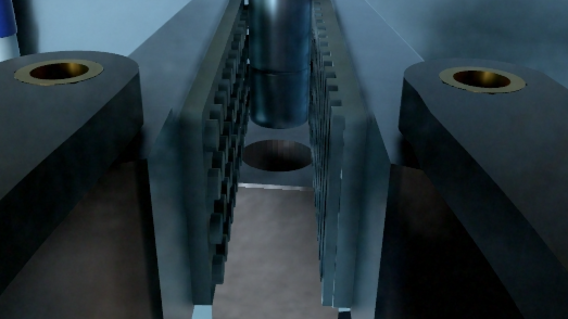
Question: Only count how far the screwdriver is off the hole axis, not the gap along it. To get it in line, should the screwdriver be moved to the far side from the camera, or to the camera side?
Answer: To the camera side, 3 mm.
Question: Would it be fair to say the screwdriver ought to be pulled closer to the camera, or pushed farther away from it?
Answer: pulled
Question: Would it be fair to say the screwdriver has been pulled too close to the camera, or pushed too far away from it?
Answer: pushed
